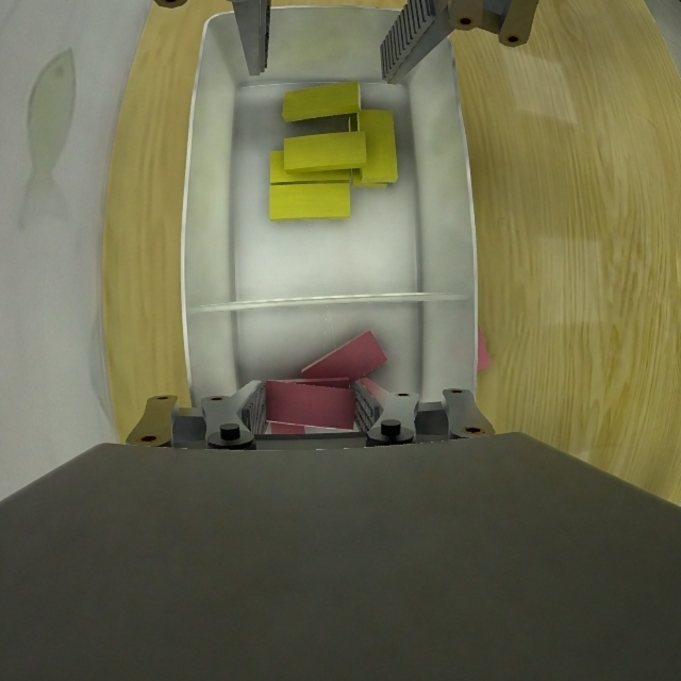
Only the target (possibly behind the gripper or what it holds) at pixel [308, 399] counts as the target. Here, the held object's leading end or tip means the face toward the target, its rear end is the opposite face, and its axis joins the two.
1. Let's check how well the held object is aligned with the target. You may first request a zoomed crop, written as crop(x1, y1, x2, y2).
crop(200, 320, 370, 490)
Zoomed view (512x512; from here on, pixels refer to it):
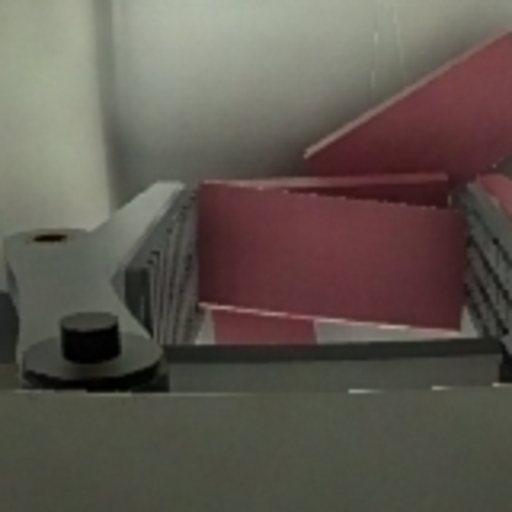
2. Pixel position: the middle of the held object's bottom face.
(328,262)
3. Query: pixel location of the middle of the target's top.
(327,239)
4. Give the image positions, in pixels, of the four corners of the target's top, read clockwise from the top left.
(198,189), (450,179), (453,286), (207,296)
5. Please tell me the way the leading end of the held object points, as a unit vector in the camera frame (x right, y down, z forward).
[-0.08, 0.31, 0.95]
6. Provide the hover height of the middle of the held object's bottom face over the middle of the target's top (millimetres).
13.2 mm
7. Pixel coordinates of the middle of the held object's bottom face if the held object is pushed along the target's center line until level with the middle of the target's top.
(329,239)
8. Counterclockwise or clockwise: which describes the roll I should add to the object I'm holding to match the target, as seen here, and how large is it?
Counterclockwise, 9°.
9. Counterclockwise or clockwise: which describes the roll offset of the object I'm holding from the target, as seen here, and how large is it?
Clockwise, 9°.
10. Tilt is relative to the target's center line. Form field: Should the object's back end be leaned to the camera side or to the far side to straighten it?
The back end should be leaned 25° to the far side.
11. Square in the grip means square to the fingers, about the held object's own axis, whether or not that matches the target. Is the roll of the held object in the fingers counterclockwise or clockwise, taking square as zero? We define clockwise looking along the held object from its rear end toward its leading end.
clockwise
